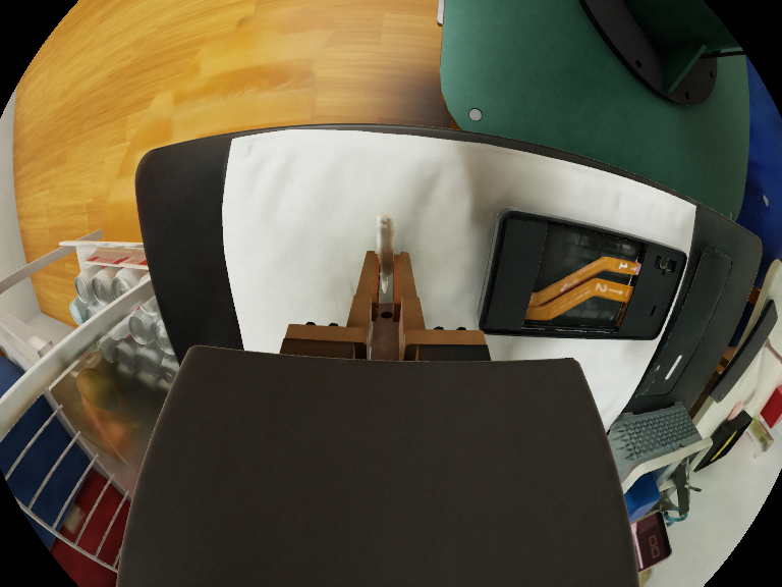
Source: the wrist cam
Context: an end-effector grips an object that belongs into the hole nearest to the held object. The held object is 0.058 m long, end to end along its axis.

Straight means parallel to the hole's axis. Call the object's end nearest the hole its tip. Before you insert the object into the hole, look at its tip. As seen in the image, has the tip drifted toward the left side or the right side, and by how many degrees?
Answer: The left side, 6 degrees
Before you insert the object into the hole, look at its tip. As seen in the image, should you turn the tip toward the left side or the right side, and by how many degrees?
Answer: The right side, 6 degrees
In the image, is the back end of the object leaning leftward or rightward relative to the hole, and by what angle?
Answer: Rightward, 6°
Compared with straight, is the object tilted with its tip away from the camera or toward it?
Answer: It's tilted with its tip away from the camera.
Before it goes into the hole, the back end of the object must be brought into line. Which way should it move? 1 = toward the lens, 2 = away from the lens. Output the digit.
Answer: 2
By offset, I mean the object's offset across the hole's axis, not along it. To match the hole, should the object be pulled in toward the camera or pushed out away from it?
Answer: Pulled in
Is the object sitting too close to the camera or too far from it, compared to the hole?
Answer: Too far
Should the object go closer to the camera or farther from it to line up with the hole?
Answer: Closer
